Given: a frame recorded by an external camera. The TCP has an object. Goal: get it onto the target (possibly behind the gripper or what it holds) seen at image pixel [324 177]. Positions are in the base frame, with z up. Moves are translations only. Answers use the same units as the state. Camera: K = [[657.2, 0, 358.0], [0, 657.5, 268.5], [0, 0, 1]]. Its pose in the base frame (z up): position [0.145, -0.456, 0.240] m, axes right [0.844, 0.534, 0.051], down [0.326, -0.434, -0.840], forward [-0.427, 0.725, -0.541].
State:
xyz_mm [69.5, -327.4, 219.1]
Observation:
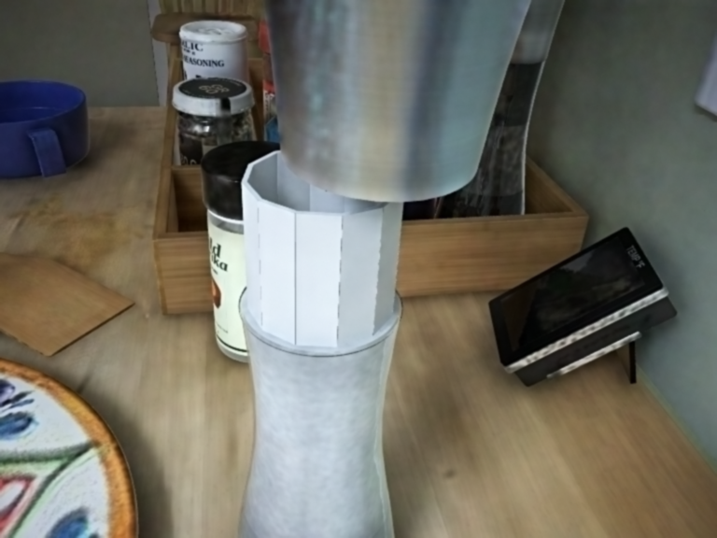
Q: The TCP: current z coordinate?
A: 219.1 mm
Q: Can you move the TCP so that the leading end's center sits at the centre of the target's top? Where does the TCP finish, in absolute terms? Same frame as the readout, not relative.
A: [54.9, -329.3, 209.4]
